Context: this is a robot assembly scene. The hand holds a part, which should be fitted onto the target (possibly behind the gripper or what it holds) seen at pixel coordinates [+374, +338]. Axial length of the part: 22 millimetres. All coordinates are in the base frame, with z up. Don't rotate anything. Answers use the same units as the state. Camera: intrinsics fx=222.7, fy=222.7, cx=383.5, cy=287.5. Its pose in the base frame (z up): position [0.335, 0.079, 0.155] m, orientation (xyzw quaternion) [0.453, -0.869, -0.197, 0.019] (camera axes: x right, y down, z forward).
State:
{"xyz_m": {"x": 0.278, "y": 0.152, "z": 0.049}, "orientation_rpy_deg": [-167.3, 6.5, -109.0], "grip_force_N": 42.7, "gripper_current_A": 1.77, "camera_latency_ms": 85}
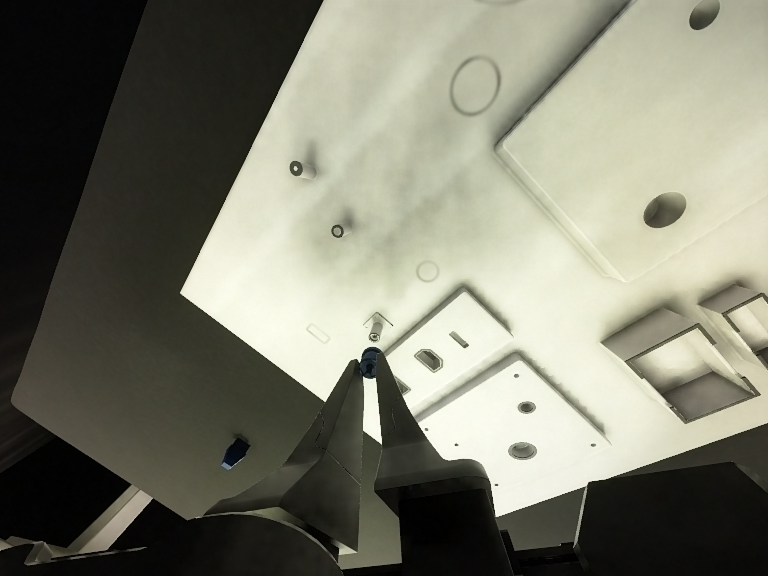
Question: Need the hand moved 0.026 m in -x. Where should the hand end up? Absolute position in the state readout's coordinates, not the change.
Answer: {"x": 0.252, "y": 0.152, "z": 0.049}

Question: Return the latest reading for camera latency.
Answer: 85 ms

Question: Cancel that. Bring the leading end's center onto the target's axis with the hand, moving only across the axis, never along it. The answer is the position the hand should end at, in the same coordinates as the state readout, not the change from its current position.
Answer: {"x": 0.281, "y": 0.153, "z": 0.049}
